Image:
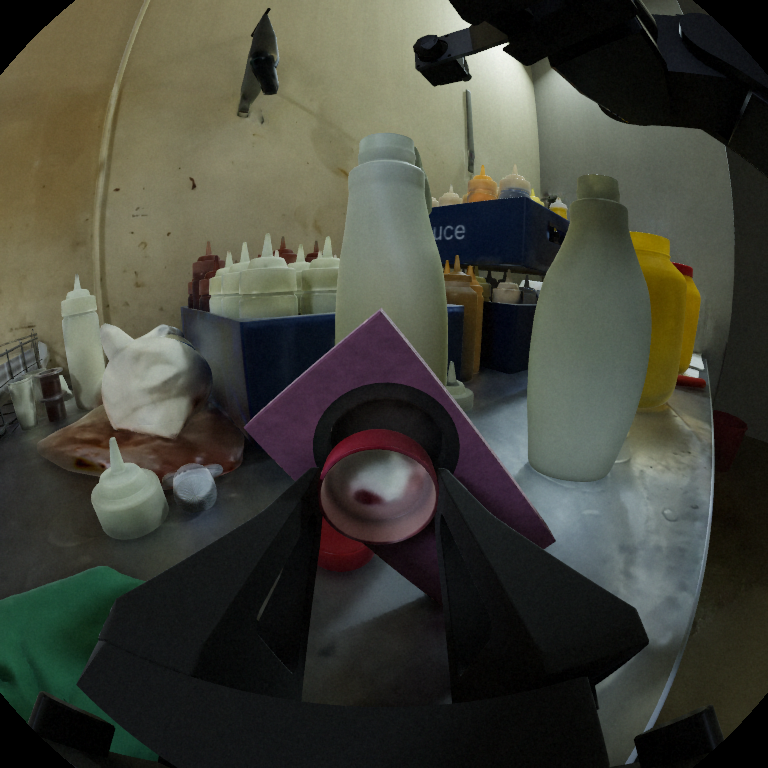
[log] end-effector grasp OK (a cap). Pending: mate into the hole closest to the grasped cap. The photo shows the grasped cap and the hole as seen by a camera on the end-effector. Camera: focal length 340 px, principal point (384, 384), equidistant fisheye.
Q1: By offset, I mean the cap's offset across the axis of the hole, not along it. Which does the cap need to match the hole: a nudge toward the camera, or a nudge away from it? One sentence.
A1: It needs a nudge toward the camera.

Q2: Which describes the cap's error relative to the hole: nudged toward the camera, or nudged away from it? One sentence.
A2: It's nudged away from the camera.

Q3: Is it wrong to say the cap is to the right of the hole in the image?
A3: Yes

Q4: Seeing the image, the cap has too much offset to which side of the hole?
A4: The left

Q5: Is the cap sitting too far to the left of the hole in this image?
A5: Yes
